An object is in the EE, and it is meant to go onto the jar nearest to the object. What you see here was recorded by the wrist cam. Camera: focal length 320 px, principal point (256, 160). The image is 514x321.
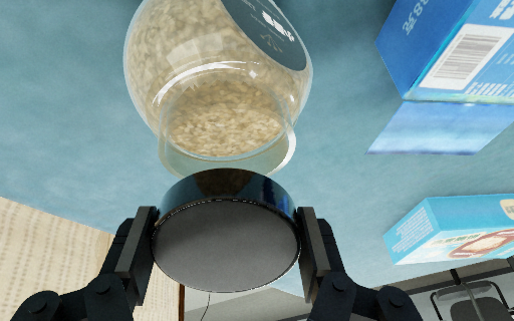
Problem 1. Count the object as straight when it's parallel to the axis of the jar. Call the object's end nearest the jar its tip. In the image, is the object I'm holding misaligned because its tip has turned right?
Yes
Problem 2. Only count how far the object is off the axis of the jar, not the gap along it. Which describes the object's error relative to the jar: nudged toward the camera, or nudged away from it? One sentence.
It's nudged away from the camera.
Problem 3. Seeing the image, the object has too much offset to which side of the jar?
The left
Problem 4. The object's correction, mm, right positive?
2.7 mm
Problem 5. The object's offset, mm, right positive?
-2.7 mm
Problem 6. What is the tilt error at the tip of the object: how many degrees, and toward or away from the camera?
17.8° away from the camera
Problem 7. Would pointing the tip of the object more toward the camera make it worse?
No
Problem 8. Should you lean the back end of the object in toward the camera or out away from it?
away
